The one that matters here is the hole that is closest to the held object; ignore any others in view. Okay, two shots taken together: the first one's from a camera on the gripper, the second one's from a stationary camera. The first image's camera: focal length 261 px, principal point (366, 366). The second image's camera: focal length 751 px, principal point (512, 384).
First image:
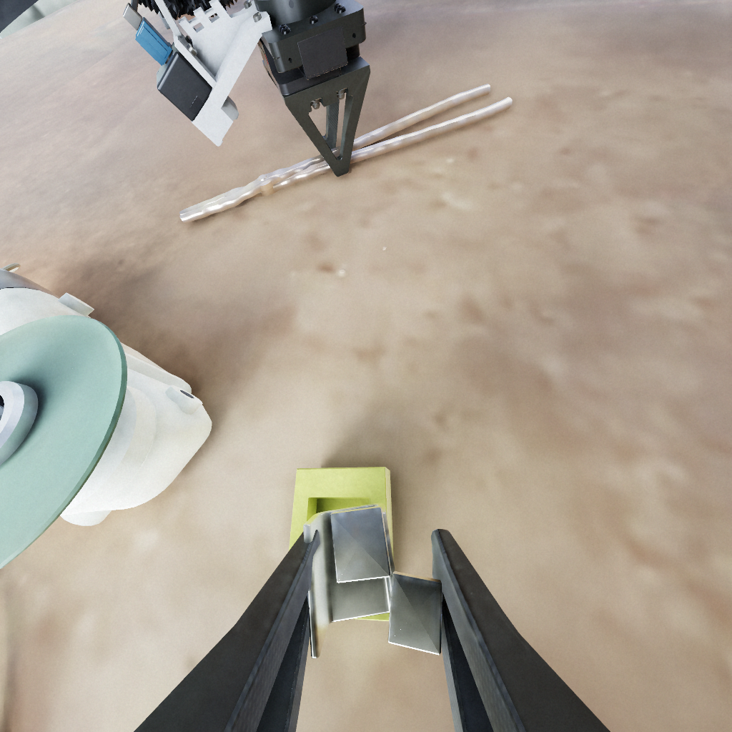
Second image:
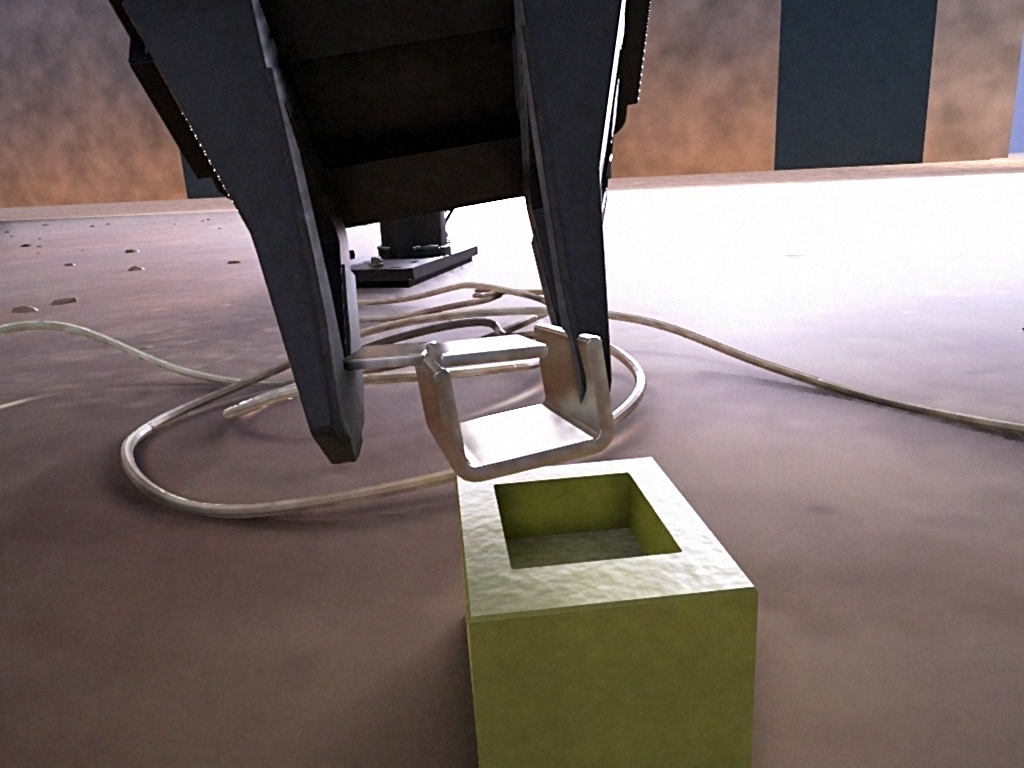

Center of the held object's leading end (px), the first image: (355, 557)
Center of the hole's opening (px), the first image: (336, 542)
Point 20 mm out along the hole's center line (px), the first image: (322, 554)
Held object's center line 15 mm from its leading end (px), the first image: (351, 576)
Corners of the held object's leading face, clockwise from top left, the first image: (317, 512), (381, 502), (397, 607), (325, 619)
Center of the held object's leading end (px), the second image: (515, 445)
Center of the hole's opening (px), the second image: (577, 514)
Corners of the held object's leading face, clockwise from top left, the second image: (434, 441), (555, 413), (613, 450), (461, 487)
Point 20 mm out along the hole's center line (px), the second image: (574, 405)
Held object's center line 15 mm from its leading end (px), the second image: (499, 360)
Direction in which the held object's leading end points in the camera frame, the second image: [0.18, 0.97, 0.18]
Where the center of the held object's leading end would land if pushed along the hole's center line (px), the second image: (518, 515)
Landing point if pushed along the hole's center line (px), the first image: (361, 549)

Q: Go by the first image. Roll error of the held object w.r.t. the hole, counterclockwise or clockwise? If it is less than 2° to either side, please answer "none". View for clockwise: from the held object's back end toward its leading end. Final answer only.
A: Counterclockwise

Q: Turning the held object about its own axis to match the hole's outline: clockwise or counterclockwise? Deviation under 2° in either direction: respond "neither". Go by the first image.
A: Clockwise

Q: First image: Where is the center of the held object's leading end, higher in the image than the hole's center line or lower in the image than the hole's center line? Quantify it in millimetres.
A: 2.0 mm lower

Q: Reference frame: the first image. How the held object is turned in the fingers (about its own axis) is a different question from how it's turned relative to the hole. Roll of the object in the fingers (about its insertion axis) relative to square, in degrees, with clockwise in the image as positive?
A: -9°

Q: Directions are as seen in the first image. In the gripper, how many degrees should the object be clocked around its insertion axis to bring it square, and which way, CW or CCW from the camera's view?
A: 9° CW

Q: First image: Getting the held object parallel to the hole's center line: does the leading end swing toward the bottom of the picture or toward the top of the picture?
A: Down

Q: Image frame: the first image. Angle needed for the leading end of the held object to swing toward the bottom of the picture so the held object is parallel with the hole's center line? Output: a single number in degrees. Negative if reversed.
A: 6

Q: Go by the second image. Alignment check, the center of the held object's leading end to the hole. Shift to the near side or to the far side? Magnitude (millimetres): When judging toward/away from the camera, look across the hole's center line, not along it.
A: 0.6 mm to the near side

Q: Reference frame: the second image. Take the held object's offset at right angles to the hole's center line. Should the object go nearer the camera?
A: Yes
